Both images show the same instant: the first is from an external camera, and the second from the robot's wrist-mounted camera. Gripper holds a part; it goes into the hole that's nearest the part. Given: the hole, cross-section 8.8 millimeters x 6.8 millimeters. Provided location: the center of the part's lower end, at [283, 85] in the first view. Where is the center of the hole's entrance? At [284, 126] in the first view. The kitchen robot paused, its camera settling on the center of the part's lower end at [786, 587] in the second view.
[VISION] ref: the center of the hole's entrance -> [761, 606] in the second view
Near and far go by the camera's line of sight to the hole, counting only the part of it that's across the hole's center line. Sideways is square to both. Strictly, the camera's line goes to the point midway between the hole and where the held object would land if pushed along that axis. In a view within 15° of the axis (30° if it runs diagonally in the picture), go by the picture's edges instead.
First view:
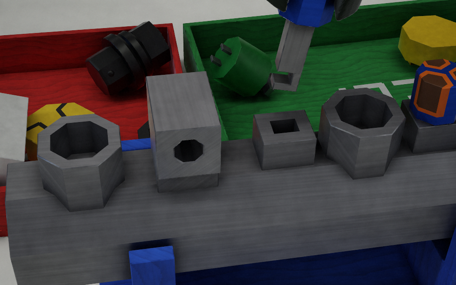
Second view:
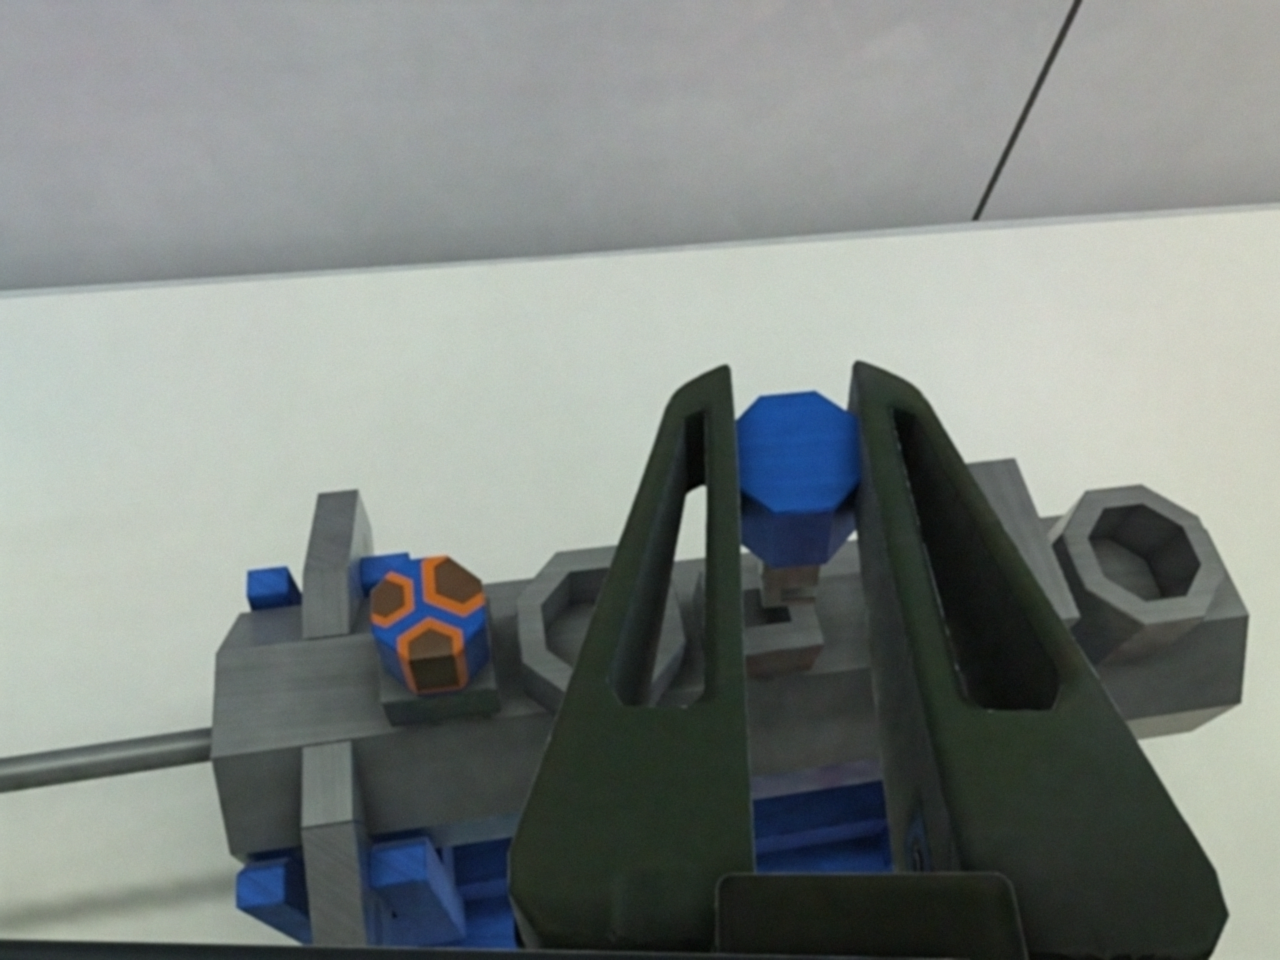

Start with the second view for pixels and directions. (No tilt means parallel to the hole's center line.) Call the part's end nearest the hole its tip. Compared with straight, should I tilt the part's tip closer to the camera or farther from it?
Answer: Closer to the camera.

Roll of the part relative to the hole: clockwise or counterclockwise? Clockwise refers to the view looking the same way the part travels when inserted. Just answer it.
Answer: clockwise

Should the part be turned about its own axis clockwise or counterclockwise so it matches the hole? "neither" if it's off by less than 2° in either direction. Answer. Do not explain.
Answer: counterclockwise

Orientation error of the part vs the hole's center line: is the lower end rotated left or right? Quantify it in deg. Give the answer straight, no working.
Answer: right, 8°

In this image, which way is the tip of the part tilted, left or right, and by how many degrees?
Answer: Right, 8 degrees

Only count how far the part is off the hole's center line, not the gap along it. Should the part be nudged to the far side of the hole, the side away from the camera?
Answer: Yes

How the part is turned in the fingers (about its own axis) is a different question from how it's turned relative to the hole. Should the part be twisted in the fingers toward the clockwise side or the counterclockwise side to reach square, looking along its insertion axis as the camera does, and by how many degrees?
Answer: the clockwise side, 4 degrees

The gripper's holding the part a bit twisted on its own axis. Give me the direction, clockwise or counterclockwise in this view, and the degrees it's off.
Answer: Counterclockwise, 4°
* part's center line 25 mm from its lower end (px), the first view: [302, 17]
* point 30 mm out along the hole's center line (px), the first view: [291, 50]
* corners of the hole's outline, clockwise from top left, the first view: [269, 121], [294, 118], [300, 131], [274, 134]
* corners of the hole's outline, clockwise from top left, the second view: [731, 591], [782, 584], [792, 622], [740, 629]
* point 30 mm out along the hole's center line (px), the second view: [797, 519]
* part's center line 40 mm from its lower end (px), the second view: [794, 458]
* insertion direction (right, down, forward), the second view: [-0.06, 0.51, 0.86]
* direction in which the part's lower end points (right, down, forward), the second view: [0.10, 0.47, 0.88]
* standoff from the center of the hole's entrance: 1.4 cm
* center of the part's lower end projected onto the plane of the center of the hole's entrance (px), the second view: [770, 624]
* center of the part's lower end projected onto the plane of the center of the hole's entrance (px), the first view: [280, 120]

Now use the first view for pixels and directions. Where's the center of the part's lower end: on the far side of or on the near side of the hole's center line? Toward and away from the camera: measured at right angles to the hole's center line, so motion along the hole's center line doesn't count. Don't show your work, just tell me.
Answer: far side

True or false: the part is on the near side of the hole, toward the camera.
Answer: False
